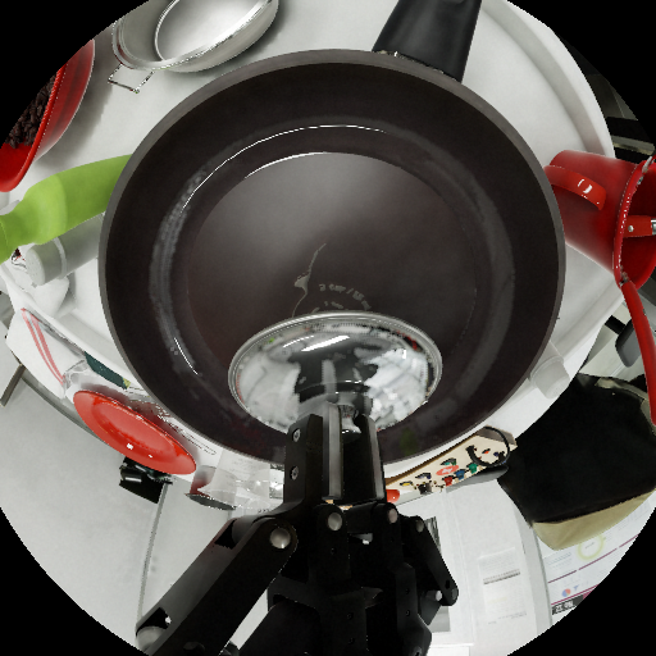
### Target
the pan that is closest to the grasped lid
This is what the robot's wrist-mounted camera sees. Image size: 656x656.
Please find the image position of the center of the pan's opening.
(334,366)

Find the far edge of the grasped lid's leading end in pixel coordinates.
(336,432)

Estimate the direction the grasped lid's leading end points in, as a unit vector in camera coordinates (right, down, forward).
[-0.04, -0.69, 0.72]

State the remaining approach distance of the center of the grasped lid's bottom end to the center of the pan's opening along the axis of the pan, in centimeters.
3.1 cm

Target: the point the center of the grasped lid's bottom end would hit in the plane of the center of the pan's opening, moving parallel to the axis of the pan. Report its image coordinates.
(335,345)

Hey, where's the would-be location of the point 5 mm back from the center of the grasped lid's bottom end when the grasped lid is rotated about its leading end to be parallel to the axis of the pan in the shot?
(337,399)

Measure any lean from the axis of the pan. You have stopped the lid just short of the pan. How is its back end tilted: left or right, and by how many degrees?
Right, 2°

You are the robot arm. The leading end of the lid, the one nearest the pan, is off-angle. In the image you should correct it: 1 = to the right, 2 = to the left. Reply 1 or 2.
1

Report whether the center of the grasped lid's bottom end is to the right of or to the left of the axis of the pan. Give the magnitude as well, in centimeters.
0.1 cm right

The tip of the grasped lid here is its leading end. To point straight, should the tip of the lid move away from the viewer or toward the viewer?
away

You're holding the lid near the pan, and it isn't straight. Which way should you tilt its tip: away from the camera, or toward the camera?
away

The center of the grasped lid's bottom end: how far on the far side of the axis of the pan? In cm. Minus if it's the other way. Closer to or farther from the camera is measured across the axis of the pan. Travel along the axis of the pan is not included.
-1.6

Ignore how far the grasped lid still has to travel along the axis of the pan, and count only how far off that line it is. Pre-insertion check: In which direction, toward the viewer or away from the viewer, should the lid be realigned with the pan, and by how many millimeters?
Away from the viewer, 16 mm

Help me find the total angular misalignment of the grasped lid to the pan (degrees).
8
